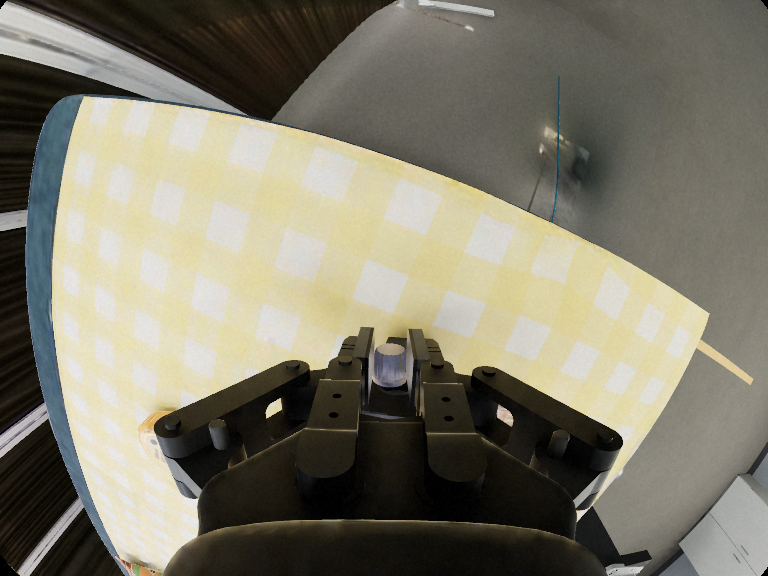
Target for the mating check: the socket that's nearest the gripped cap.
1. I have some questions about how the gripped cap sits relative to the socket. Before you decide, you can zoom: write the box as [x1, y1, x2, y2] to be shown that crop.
[330, 330, 430, 430]
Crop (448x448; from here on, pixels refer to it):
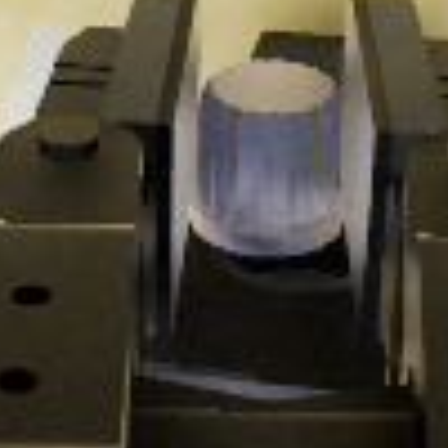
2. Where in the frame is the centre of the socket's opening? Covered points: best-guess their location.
[301, 239]
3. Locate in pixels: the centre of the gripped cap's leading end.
[266, 217]
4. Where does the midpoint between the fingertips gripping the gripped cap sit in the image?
[271, 99]
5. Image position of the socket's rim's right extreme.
[382, 240]
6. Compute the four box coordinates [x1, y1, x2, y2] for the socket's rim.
[220, 199, 382, 282]
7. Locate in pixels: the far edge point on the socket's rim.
[301, 199]
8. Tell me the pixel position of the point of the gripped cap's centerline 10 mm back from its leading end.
[270, 138]
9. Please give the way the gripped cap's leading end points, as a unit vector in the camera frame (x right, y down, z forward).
[-0.03, 0.97, 0.25]
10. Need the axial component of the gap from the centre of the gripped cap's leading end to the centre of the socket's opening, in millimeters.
1.7
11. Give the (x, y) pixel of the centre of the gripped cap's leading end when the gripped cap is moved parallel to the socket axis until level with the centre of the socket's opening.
[266, 230]
